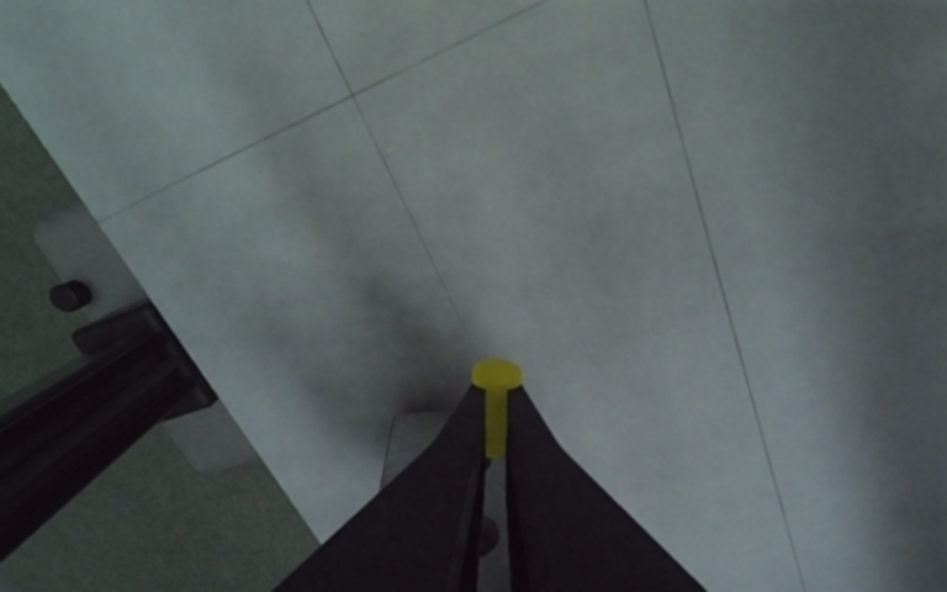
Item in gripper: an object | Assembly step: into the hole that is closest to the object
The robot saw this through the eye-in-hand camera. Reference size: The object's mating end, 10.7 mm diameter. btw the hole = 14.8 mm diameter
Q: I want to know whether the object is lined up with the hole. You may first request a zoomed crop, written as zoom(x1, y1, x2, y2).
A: zoom(310, 222, 680, 592)
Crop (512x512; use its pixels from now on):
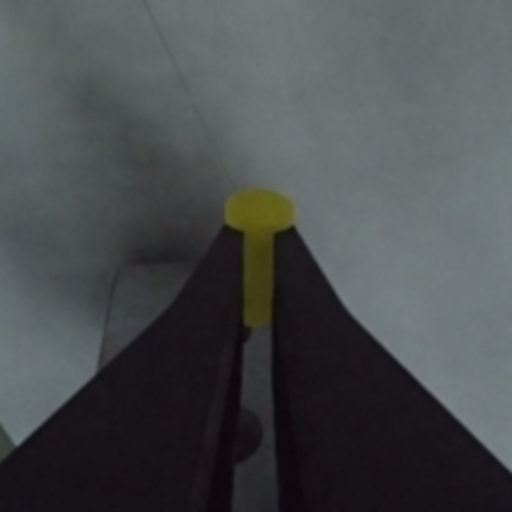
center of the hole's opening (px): [226, 433]
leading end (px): [252, 319]
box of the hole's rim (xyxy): [190, 404, 263, 465]
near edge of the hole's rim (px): [228, 465]
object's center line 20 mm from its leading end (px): [258, 225]
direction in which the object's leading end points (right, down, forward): [-0.04, 0.92, 0.39]
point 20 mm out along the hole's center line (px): [218, 353]
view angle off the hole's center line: 43 deg
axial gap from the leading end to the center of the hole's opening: 2.92 cm
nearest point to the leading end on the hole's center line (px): [214, 313]
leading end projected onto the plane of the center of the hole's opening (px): [261, 441]

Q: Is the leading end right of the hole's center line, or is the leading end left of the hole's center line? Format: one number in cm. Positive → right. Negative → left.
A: 0.68

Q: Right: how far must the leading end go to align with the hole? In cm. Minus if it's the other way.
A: -0.68

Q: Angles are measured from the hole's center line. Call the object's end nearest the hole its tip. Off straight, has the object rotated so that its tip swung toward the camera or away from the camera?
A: Away from the camera

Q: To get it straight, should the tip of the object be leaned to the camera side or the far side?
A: Lean it 3° to the camera side.

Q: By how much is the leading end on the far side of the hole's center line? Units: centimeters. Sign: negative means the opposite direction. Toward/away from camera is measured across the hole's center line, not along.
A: -0.28

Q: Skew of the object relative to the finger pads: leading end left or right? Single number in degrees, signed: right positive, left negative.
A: -2
